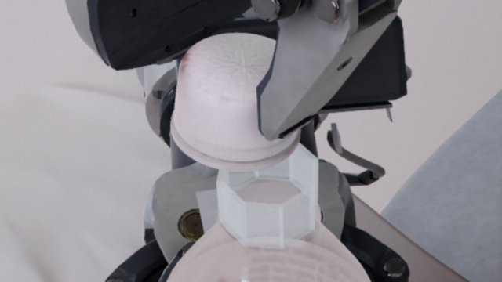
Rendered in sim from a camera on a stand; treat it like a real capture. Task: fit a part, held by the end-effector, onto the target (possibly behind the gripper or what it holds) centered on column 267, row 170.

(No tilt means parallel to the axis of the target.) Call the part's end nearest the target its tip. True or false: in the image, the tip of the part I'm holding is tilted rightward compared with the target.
False
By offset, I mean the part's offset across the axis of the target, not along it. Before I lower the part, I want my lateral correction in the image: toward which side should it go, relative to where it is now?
The right.
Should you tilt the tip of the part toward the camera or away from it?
away
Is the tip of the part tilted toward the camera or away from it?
toward
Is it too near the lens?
No
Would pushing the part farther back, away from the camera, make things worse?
Yes
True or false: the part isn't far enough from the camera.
False
